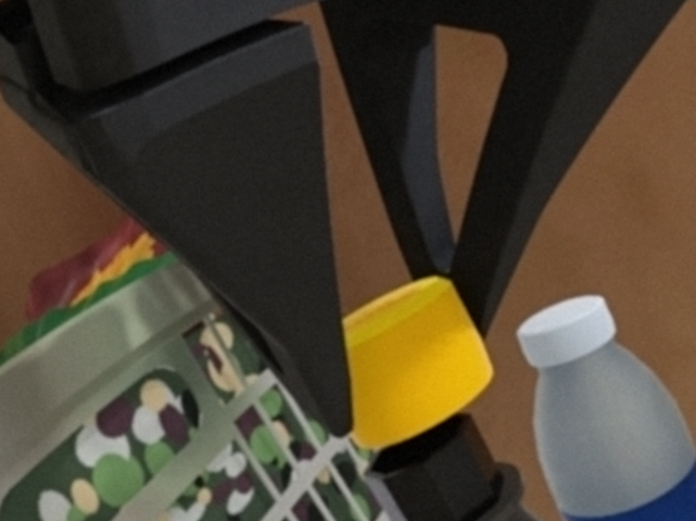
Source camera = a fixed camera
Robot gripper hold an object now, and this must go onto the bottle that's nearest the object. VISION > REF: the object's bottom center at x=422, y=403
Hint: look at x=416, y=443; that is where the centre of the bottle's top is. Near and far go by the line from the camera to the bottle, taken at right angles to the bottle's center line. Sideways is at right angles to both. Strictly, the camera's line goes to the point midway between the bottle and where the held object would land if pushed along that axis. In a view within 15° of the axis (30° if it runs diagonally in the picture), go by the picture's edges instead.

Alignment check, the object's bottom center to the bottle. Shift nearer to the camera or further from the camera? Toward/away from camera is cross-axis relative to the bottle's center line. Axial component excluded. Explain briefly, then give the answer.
Bottom at x=422, y=403, bottle at x=416, y=443
Gap along the axis ≈ 7.1 mm
Pushed straight on, it lands at x=440, y=436
Its miss has a component of 5.4 px nearer to the camera
Scale that way ≈ 1.69 px/mm
Offset = 5.4 / 1.69 = 3.2 mm
=> further
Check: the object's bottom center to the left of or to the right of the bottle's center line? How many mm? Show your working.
Bottom at x=422, y=403, bottle at x=416, y=443
Gap along the axis ≈ 7.1 mm
Pushed straight on, it lands at x=440, y=436
Its miss has a component of 24.6 px to the right
Scale that way ≈ 5.43 px/mm
Offset = 24.6 / 5.43 = 4.5 mm
=> 4.5 mm right
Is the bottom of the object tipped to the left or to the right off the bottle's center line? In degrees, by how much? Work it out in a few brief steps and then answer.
Bottom at x=422, y=403
10 mm back along its center line: x=397, y=356
If it were straight, that would be at x=397, y=355
The difference has a component of 0.4 px to the left
At about 5.79 px/mm, that's 0.4 / 5.79 = 0.1 mm
Its tail end leans asin(0.1 / 10) = 1° that way, so its bottom points to the right
=> 1 degree right
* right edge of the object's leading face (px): x=490, y=366
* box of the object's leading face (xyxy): [355, 363, 492, 449]
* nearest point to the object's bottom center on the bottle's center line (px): x=398, y=411
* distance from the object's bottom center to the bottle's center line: 5.6 mm
